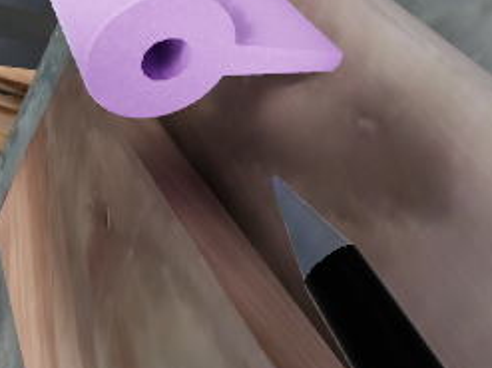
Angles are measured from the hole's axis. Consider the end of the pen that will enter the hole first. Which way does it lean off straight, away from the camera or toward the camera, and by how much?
Away from the camera, 4°

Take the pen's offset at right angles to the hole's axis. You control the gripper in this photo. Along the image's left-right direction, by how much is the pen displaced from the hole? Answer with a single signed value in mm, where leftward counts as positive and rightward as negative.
-3.5 mm

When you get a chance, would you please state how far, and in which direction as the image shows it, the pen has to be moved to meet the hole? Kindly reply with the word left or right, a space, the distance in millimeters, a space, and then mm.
left 3.5 mm

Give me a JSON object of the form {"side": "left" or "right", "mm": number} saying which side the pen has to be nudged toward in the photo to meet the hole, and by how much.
{"side": "left", "mm": 3.5}

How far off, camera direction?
2.1 mm too far from the camera.

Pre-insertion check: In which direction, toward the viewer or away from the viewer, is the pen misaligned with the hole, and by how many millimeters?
Away from the viewer, 2.1 mm
